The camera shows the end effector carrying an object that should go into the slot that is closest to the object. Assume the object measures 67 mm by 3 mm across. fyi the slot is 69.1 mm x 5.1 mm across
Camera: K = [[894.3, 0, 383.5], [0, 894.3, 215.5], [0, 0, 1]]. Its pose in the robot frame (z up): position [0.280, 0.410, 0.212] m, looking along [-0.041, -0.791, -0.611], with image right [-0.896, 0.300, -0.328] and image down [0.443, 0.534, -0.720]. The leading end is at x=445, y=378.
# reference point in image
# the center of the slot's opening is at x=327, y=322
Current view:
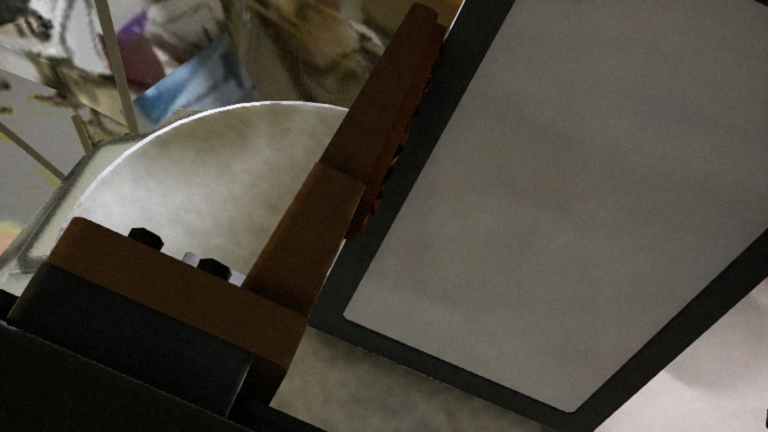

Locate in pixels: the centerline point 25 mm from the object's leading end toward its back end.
x=493, y=318
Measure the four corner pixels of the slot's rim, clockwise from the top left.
x=186, y=250, x=471, y=373, x=466, y=393, x=176, y=269
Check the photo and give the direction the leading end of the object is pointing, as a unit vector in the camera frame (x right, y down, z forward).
[-0.33, 0.61, 0.72]
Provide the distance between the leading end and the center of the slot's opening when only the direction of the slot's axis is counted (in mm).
2.1
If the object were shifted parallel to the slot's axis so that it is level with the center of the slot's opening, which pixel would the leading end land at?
x=442, y=381
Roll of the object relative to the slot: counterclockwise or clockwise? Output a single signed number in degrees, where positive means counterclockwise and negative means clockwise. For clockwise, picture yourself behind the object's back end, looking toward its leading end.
0
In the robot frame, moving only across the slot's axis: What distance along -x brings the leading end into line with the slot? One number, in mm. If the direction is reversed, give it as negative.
-16.9
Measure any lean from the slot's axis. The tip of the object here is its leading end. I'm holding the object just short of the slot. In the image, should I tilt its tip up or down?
Up
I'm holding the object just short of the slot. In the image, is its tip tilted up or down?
Down
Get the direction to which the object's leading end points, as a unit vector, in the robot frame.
[0.53, -0.34, -0.77]
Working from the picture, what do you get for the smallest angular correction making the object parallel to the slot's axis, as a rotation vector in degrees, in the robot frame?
[-6, 3, -6]
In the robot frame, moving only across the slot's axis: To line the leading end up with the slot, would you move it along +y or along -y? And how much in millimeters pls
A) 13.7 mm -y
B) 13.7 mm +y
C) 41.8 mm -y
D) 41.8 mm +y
A
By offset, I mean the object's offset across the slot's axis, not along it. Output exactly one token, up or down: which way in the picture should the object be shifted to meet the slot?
up
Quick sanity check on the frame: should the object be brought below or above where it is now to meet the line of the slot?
Above
